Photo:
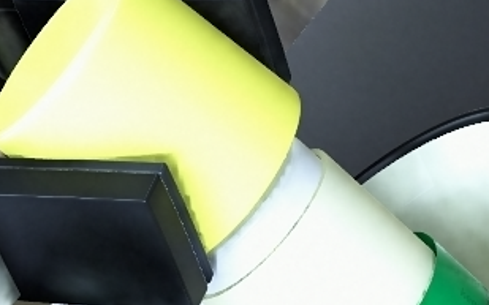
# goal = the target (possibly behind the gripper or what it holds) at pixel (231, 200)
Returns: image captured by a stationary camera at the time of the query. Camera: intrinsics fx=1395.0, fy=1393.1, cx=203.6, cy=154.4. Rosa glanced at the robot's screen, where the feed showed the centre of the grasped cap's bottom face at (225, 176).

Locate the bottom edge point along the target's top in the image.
(172, 268)

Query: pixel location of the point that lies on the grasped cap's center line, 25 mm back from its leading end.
(82, 68)

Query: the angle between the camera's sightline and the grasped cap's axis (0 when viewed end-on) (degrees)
70°

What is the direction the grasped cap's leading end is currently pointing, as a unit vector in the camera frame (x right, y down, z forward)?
[0.75, 0.57, 0.32]

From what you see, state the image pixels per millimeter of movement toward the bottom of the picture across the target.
7.2

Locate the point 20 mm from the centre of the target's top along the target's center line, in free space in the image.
(123, 106)

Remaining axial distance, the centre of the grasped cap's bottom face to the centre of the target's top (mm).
3.3 mm

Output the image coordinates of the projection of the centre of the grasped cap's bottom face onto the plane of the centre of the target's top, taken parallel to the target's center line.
(243, 191)

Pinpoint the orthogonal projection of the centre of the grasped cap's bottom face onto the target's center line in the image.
(214, 184)

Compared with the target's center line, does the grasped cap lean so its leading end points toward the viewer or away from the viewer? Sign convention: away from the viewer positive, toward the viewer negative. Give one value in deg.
5

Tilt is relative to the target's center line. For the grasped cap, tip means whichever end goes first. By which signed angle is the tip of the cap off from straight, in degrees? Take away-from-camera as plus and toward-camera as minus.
+5°

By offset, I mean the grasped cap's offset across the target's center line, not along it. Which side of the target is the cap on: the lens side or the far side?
the lens side

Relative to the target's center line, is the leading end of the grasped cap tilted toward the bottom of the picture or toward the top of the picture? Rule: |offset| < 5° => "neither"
neither

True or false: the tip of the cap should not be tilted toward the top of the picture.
True

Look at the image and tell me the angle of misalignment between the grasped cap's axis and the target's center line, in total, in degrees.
6°
